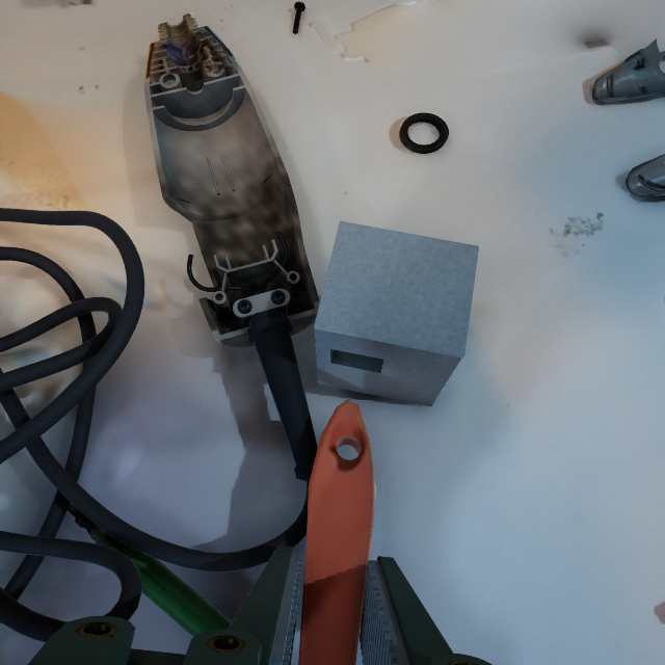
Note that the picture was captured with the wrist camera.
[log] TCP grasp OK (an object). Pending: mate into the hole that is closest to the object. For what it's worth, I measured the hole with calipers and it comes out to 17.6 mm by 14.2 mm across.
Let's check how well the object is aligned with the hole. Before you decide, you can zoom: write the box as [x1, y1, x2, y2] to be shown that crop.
[170, 290, 460, 580]
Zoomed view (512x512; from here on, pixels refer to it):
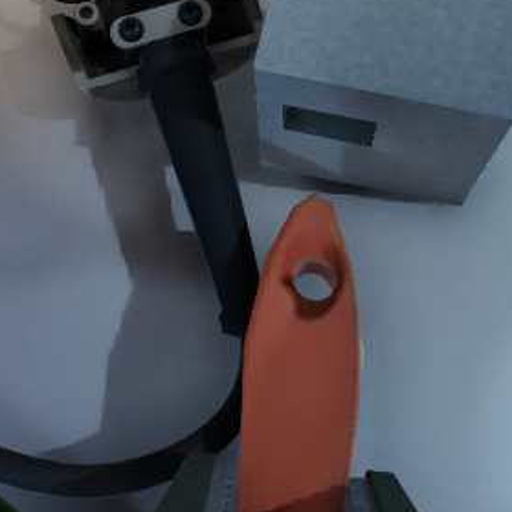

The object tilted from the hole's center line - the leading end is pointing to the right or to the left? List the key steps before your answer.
Leading end at [316, 205]
50 mm back along its center line: [279, 494]
If it were straight, that would be at [257, 490]
The difference has a component of 22.7 px to the right
At about 6.05 px/mm, that's 22.7 / 6.05 = 3.8 mm
Its back end leans asin(3.8 / 50) = 4° that way, so its leading end points to the left
Answer: left

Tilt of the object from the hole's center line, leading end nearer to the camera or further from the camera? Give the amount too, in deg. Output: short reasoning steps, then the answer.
If it were straight, the object would be seen about 75° from end-on
It's seen about 71° from end-on
Its back end leans 75 - 71 = 4° nearer to the camera, so its leading end points further from the camera
Answer: further, 4 degrees

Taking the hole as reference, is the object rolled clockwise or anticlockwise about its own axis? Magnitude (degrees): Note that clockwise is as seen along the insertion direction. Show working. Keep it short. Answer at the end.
Across its leading end, its midline runs from [301, 203] to [331, 208]
Matched to the hole, that would run from [301, 204] to [331, 207]
So it's rolled about 1° clockwise
Answer: clockwise, 1 degree

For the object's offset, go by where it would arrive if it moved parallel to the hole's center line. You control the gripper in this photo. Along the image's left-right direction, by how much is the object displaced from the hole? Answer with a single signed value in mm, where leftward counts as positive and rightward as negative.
-0.8 mm

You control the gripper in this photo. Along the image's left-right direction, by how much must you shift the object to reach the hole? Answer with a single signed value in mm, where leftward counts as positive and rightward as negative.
+0.8 mm
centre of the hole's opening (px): [328, 126]
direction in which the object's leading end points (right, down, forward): [0.13, -0.89, 0.44]
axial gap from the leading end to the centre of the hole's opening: 14.7 mm
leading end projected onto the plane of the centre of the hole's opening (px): [331, 132]
